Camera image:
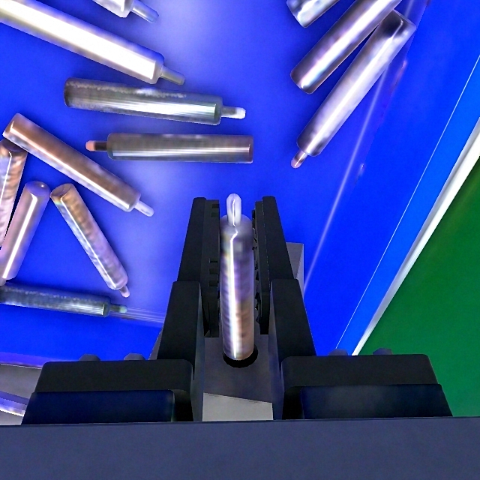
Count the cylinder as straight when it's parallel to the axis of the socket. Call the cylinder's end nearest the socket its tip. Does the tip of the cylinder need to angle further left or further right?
Further right
